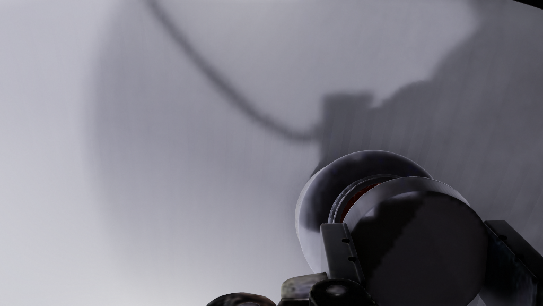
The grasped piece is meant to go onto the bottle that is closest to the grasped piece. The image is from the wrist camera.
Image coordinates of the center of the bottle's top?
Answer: (386, 230)

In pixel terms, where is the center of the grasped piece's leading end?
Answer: (408, 243)

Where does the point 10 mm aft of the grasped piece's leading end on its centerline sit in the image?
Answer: (416, 259)

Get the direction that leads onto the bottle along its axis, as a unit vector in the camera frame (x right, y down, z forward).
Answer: [0.02, 0.07, 1.00]

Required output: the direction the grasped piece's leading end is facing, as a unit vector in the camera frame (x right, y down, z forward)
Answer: [-0.01, -0.28, 0.96]

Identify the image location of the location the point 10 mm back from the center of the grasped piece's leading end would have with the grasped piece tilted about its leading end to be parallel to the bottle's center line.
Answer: (416, 246)

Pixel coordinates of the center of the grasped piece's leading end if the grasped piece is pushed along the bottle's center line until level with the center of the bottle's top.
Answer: (391, 236)

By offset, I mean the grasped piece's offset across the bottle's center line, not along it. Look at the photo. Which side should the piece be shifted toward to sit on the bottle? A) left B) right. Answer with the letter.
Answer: A

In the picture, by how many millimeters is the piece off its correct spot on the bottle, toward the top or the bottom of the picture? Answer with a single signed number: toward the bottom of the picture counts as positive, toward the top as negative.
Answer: +2.1 mm

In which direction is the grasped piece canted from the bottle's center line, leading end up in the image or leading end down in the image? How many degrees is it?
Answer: Up, 20°
